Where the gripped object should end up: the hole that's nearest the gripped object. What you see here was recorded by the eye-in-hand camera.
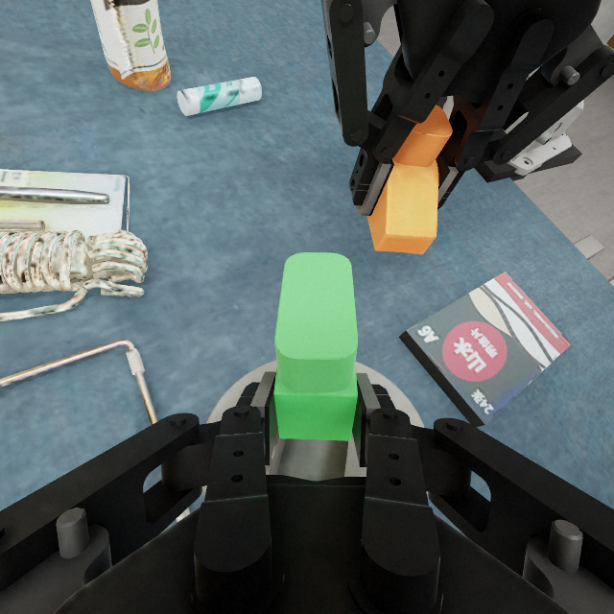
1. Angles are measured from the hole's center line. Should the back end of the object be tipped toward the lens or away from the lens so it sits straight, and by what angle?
Away from the lens, 4.9°
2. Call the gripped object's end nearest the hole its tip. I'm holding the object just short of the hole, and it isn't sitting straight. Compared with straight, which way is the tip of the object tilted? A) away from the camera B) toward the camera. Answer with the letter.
A
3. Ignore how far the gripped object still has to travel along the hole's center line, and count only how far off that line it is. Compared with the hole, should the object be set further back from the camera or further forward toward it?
Further forward
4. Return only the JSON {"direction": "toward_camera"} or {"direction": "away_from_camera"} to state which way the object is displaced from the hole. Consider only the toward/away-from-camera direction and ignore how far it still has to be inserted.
{"direction": "away_from_camera"}
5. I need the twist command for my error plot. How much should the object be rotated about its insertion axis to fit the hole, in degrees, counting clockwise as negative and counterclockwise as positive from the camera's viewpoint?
-9.2°
